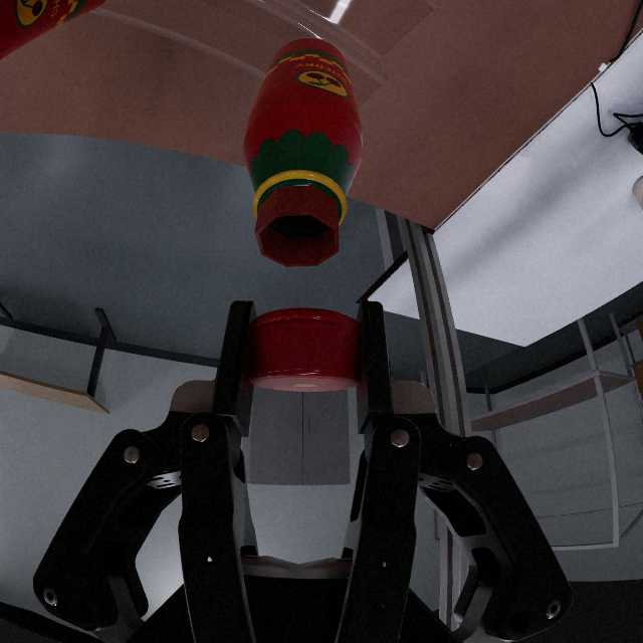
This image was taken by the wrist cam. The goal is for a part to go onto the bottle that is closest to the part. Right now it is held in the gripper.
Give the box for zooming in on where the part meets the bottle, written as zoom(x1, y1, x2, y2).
zoom(150, 200, 450, 500)
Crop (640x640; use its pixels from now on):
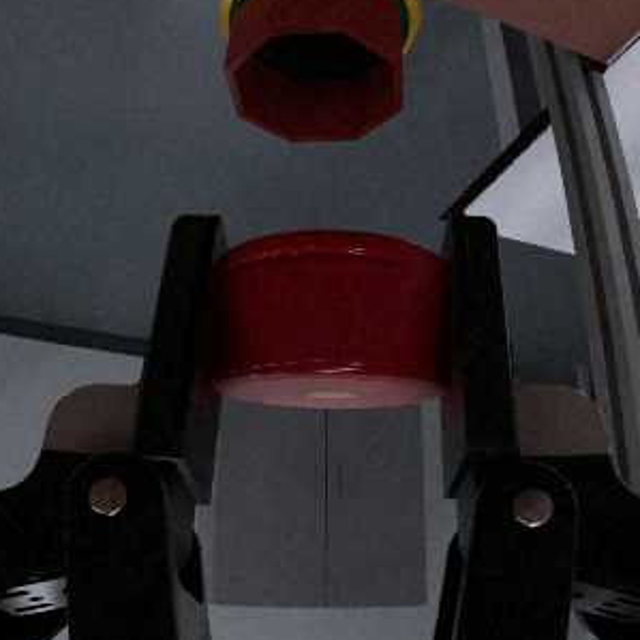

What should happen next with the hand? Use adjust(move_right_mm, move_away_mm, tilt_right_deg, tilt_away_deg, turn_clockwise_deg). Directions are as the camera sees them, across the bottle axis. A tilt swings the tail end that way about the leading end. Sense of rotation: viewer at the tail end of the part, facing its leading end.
adjust(-3.5, -8.3, 0, -8, 0)

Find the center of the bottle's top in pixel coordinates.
(316, 89)

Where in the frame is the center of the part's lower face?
(333, 271)

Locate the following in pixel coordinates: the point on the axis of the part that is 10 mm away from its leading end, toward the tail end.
(332, 335)

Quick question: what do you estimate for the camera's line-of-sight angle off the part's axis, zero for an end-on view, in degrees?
72 degrees

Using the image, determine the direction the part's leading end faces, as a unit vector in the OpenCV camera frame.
[0.00, -0.94, 0.33]

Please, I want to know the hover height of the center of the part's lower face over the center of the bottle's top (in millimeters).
28.7 mm

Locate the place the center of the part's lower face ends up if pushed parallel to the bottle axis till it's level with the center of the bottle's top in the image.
(335, 121)
